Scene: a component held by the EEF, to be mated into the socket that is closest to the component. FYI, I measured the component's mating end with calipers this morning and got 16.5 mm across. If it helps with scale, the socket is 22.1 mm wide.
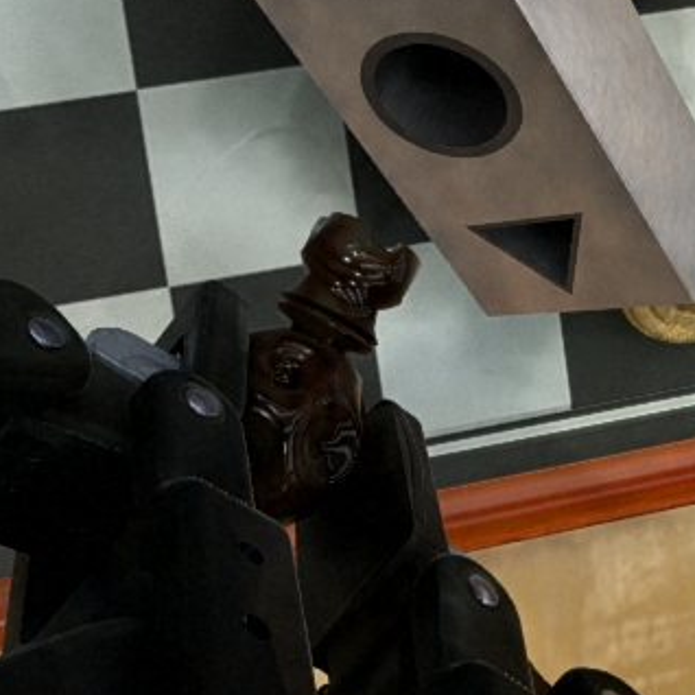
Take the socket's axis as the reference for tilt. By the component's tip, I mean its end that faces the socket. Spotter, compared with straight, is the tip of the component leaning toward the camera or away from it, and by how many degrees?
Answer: Toward the camera, 19°
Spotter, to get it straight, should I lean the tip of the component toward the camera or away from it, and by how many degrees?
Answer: Away from the camera, 19°
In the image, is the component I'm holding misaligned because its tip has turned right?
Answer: Yes
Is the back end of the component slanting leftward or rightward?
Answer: It slants leftward.
